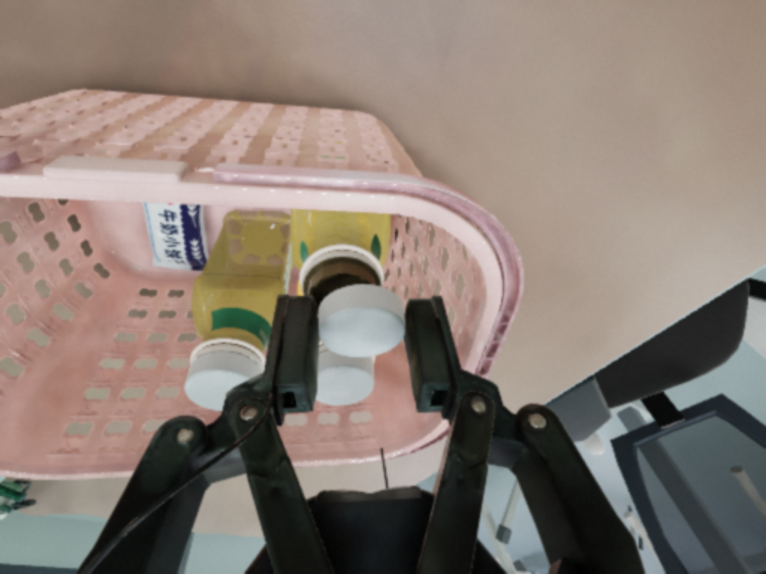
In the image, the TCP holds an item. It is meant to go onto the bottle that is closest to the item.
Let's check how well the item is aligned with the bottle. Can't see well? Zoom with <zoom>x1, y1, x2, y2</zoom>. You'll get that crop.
<zoom>220, 180, 420, 380</zoom>
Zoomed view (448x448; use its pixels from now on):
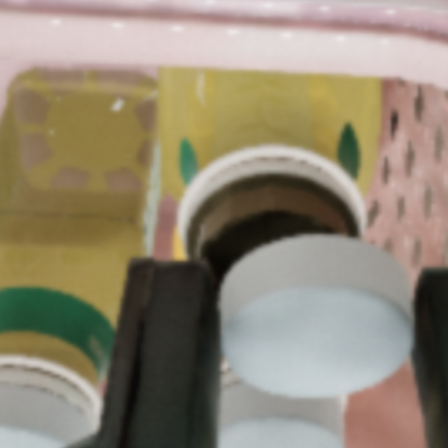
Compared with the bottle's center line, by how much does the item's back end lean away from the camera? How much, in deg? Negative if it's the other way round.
9
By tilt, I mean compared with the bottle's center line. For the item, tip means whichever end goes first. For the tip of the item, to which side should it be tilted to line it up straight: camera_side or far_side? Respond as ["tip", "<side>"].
["tip", "far_side"]
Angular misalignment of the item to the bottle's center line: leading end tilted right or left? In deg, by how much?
right, 1°
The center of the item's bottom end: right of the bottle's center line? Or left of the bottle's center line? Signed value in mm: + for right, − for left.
8.1
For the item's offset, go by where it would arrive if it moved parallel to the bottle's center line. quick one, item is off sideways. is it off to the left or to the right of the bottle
to the right
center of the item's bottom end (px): (316, 297)
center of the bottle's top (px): (275, 271)
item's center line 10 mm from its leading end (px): (318, 337)
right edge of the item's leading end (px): (410, 292)
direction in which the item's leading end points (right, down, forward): [-0.08, -0.75, 0.66]
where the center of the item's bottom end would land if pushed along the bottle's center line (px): (313, 269)
